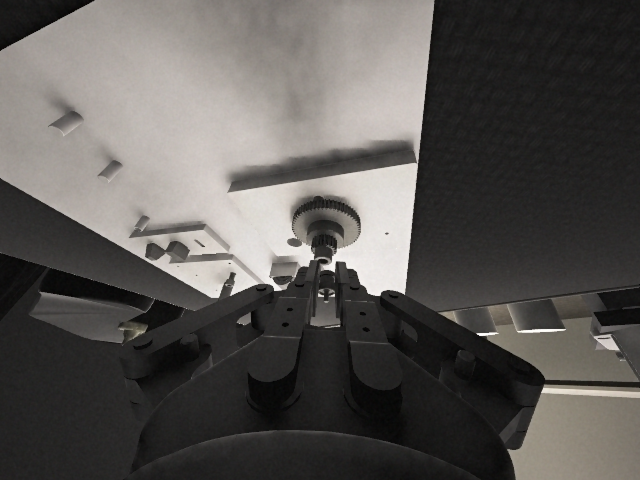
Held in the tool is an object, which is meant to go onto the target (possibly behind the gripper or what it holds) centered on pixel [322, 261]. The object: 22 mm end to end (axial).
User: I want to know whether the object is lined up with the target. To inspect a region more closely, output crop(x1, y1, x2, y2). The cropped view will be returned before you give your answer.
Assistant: crop(280, 220, 390, 330)
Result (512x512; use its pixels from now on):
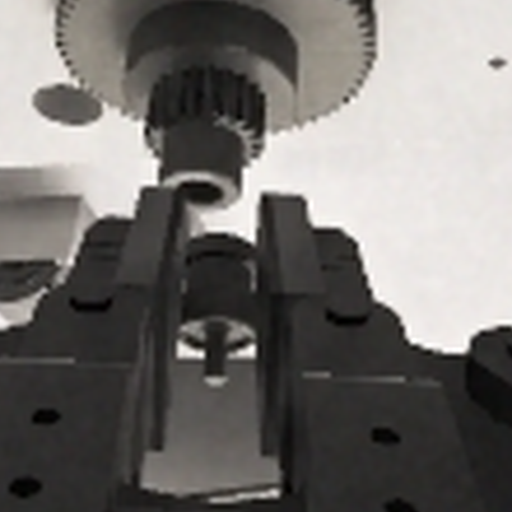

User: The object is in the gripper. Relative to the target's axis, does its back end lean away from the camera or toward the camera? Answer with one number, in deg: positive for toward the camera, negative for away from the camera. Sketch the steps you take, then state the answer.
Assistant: Leading end at (220, 253)
20 mm back along its center line: (214, 370)
If it were straight, that would be at (211, 374)
The difference has a component of 3.9 px toward the camera
At about 2.32 px/mm, that's 3.9 / 2.32 = 1.7 mm
Its back end leans asin(1.7 / 20) = 5° that way, so its leading end points away from the camera
Answer: 5

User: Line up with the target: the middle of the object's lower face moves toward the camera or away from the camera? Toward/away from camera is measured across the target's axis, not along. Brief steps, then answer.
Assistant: Leading end at (220, 253), target at (198, 193)
Gap along the axis ≈ 16.1 mm
Pushed straight on, it lands at (227, 168)
Its miss has a component of 27.2 px toward the camera
Scale that way ≈ 2.87 px/mm
Offset = 27.2 / 2.87 = 9.5 mm
Answer: away

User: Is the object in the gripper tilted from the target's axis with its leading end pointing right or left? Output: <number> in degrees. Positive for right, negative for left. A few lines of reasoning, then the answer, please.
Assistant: Leading end at (220, 253)
20 mm back along its center line: (214, 370)
If it were straight, that would be at (211, 374)
The difference has a component of 2.9 px right
At about 6.69 px/mm, that's 2.9 / 6.69 = 0.4 mm
Its back end leans asin(0.4 / 20) = 1° that way, so its leading end points left
Answer: -1

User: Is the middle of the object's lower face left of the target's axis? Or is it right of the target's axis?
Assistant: right

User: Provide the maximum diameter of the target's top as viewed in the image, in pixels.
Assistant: 86 px

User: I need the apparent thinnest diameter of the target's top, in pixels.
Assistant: 42 px

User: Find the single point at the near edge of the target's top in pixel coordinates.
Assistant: (200, 171)

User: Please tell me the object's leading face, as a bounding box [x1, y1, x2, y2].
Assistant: [178, 231, 263, 275]

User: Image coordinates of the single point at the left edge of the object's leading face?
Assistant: (178, 250)

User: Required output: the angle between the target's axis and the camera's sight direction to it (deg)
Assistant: 61°

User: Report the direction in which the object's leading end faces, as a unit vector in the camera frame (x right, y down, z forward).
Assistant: [0.07, -0.77, 0.63]

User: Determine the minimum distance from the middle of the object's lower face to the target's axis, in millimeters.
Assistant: 10.5 mm
